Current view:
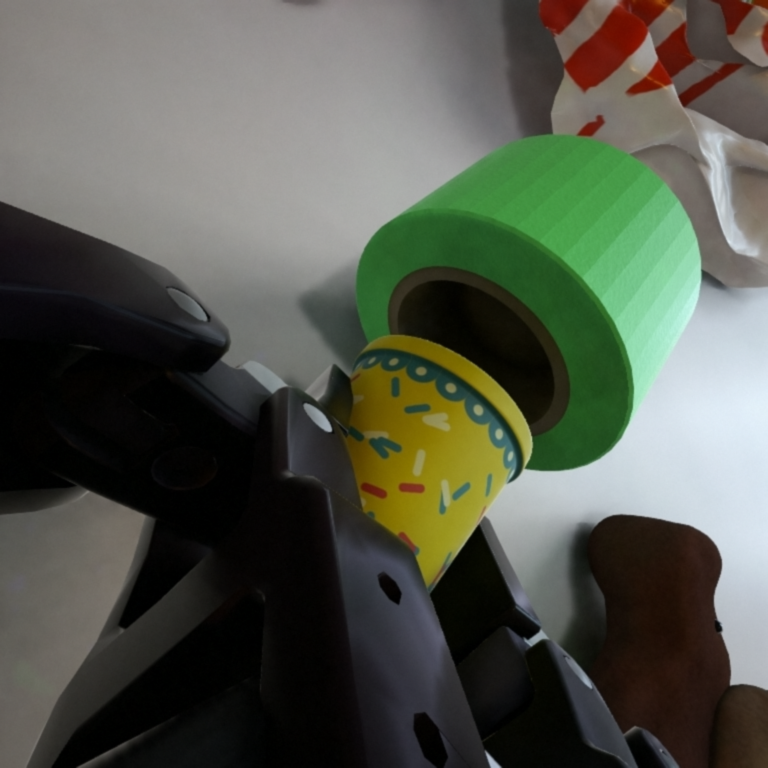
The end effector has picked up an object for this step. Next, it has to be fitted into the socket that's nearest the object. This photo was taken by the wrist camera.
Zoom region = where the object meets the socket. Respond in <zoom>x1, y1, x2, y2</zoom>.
<zoom>280, 140, 660, 520</zoom>
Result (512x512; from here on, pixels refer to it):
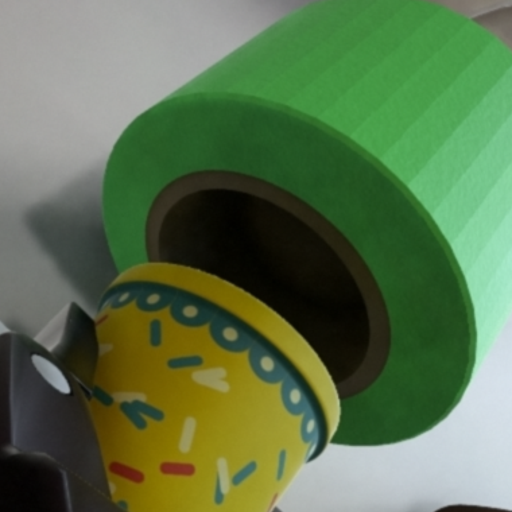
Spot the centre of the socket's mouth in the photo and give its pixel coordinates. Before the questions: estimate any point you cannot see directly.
(252, 296)
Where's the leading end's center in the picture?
(216, 361)
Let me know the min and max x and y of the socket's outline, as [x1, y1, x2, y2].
[158, 189, 369, 388]
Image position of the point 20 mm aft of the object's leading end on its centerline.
(155, 446)
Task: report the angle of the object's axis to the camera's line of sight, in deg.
61
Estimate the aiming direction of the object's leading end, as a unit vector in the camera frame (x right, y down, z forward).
[0.57, -0.68, 0.46]
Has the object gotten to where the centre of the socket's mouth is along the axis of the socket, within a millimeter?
No
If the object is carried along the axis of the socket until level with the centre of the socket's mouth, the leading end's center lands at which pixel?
(270, 302)
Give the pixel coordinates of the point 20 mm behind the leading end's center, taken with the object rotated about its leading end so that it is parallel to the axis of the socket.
(146, 437)
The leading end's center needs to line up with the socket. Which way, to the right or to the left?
Left
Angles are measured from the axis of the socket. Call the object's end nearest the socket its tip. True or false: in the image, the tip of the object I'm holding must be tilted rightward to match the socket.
True
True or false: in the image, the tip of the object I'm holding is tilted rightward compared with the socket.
False
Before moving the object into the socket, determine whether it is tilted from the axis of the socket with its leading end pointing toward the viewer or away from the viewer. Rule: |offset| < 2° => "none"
none
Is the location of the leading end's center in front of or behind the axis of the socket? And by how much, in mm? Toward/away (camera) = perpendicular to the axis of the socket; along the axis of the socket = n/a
2.2 mm in front
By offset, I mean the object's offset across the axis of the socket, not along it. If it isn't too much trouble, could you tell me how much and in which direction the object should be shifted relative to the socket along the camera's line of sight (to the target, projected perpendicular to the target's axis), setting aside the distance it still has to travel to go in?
2.2 mm away from the camera
